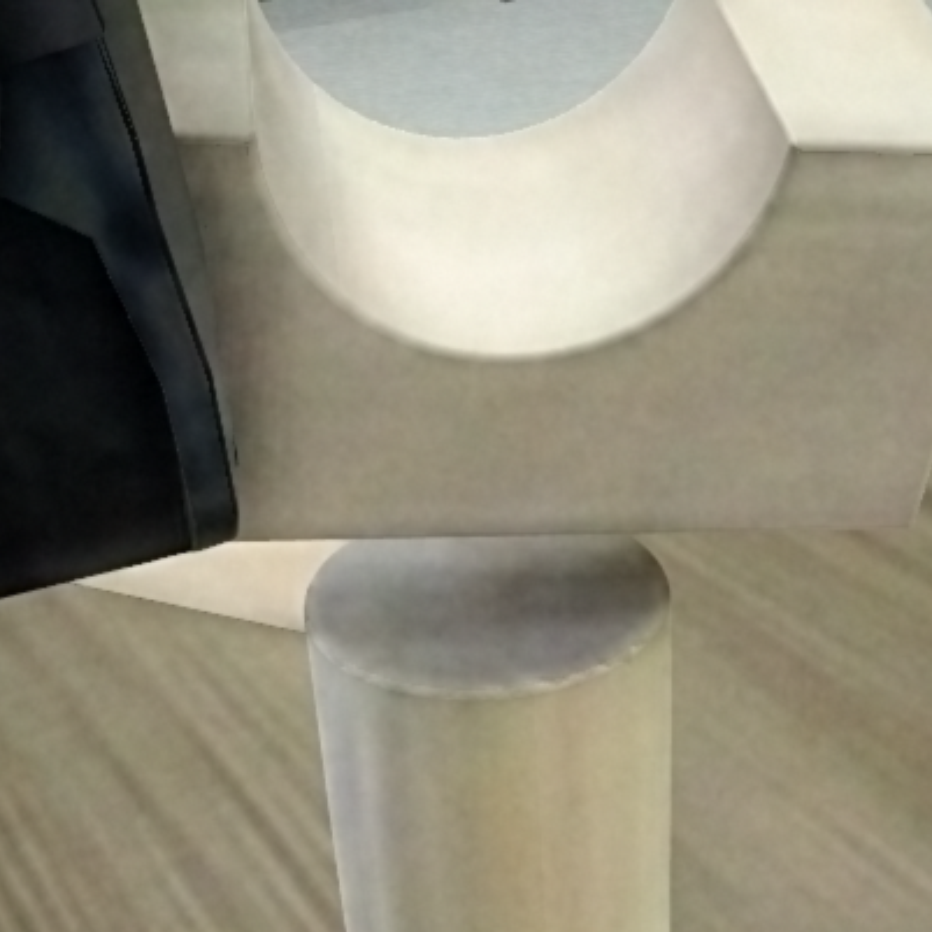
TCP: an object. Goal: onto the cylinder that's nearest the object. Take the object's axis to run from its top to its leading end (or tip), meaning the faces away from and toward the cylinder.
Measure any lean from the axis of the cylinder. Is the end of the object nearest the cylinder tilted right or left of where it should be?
left
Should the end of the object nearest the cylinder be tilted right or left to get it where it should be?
right
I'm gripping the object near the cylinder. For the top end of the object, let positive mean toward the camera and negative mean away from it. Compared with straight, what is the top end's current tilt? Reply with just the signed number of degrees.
11
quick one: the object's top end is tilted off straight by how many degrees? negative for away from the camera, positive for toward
+11°
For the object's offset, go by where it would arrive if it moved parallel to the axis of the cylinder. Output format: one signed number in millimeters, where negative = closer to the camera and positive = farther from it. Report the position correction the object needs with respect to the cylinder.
0.6
